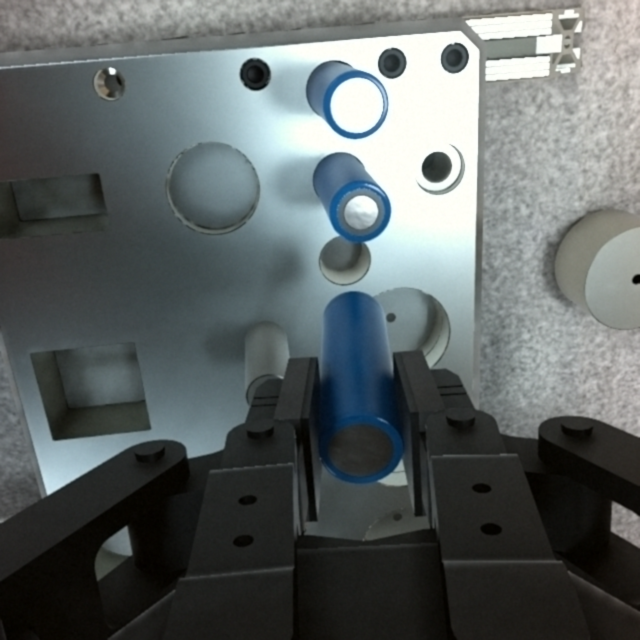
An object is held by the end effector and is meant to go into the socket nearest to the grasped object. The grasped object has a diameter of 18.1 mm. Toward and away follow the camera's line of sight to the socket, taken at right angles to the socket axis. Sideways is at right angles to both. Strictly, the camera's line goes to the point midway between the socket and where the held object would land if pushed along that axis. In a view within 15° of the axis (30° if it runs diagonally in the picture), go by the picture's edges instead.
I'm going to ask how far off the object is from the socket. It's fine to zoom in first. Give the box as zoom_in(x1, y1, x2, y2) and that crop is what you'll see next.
zoom_in(200, 170, 500, 470)
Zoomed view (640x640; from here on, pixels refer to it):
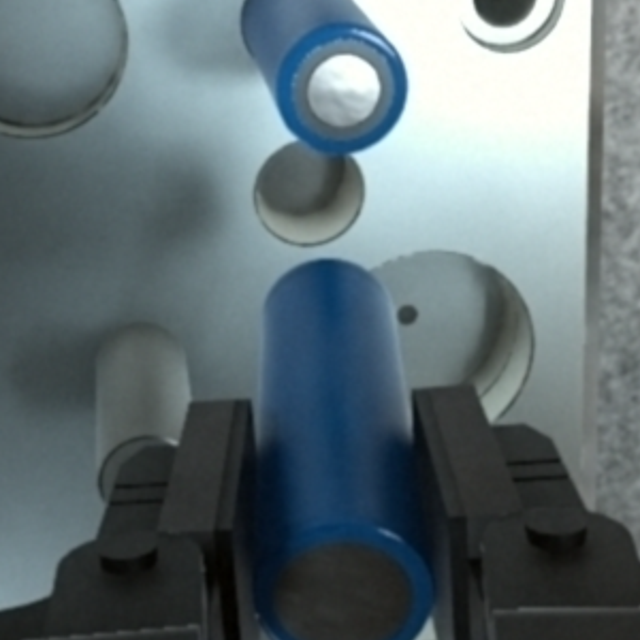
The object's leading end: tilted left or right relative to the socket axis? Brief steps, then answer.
Leading end at (327, 316)
50 mm back along its center line: (338, 521)
If it were straight, that would be at (398, 495)
The difference has a component of 65.2 px left
At about 9.42 px/mm, that's 65.2 / 9.42 = 6.9 mm
Its back end leans asin(6.9 / 50) = 8° that way, so its leading end points right
Answer: right
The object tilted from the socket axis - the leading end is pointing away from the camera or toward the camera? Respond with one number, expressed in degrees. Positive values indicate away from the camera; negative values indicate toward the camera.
-1
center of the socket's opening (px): (309, 193)
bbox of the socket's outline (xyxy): [256, 141, 361, 243]
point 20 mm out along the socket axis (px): (327, 231)
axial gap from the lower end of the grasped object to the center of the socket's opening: 54.7 mm
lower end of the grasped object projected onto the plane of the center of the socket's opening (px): (279, 195)
